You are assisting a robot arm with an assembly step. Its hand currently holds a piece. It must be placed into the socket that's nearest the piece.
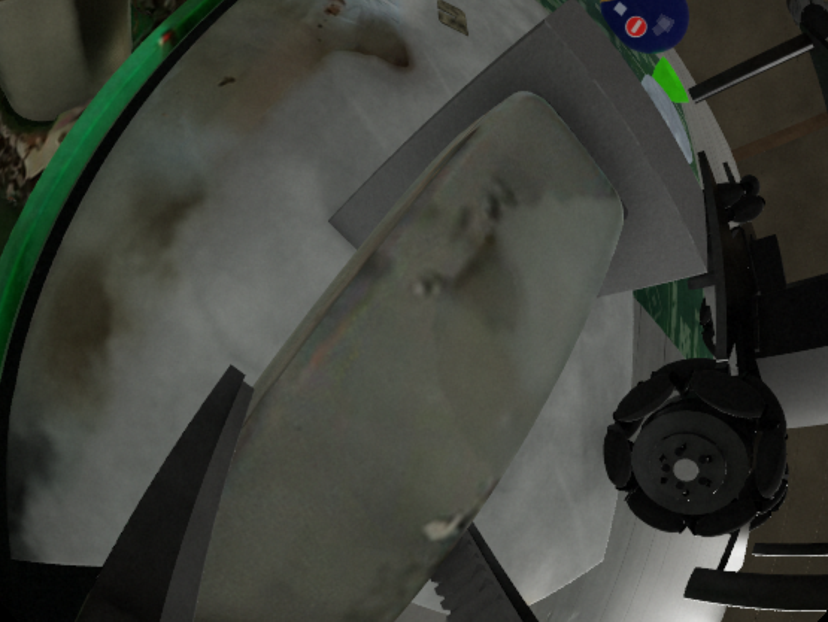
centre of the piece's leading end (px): x=554, y=160
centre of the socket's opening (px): x=557, y=171
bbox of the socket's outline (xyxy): [477, 85, 632, 238]
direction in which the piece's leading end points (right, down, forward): [0.55, -0.76, 0.36]
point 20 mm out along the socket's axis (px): x=540, y=209
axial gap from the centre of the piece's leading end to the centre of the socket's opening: 5.9 mm
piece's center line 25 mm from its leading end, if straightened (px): x=530, y=212
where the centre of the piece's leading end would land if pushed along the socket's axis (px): x=558, y=150
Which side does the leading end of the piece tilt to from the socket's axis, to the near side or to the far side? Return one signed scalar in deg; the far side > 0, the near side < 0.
-9
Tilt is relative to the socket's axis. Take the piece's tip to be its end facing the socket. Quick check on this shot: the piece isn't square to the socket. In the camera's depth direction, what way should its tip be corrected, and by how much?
Away from the camera, 9°
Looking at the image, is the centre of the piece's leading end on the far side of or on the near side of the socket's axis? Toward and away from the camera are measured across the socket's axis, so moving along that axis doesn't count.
near side
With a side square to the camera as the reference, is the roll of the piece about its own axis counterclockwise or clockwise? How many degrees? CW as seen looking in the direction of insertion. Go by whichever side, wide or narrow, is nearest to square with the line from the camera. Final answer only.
28° clockwise
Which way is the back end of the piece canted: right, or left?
It's canted left.
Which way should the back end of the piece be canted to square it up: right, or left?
It should be canted right.
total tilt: 9°
